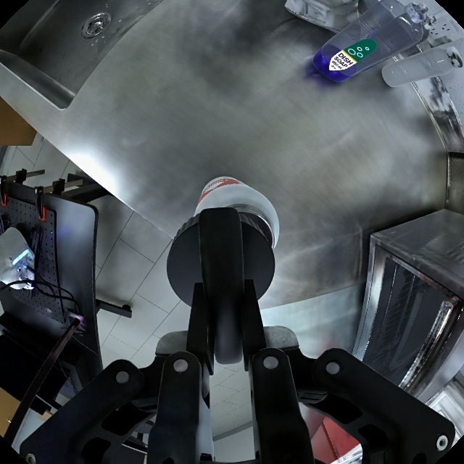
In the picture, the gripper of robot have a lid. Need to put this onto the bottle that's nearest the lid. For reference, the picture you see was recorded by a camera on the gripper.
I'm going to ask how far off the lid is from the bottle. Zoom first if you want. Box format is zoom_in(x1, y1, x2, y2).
zoom_in(160, 160, 340, 340)
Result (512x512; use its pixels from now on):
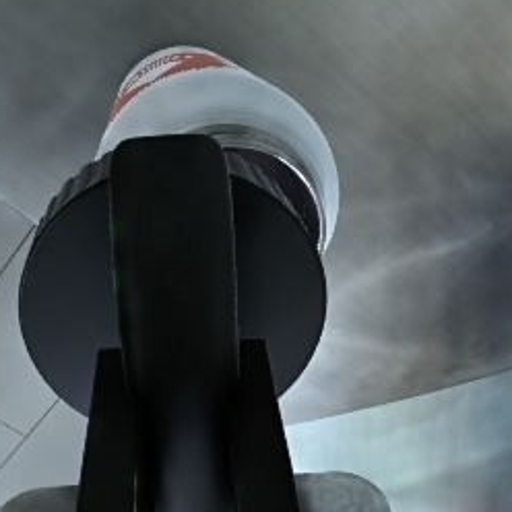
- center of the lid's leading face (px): [169, 275]
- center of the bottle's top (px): [230, 238]
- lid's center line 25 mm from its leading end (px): [174, 326]
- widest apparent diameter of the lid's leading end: 275 px
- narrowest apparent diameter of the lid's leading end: 249 px
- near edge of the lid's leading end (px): [135, 141]
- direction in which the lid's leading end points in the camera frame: [-0.09, -0.31, 0.95]
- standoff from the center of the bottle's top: 31.3 mm
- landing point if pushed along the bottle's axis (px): [165, 231]

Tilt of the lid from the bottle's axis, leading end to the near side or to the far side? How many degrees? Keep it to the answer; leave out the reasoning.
0 deg

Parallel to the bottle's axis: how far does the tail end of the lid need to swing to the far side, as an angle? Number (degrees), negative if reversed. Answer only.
0

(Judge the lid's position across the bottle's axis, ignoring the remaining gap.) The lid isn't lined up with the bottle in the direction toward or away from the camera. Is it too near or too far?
Too near

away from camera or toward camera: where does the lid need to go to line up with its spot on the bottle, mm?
away from camera, 6.9 mm

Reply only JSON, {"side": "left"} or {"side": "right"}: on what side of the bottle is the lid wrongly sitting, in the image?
{"side": "left"}
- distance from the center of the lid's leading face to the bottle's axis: 19.4 mm
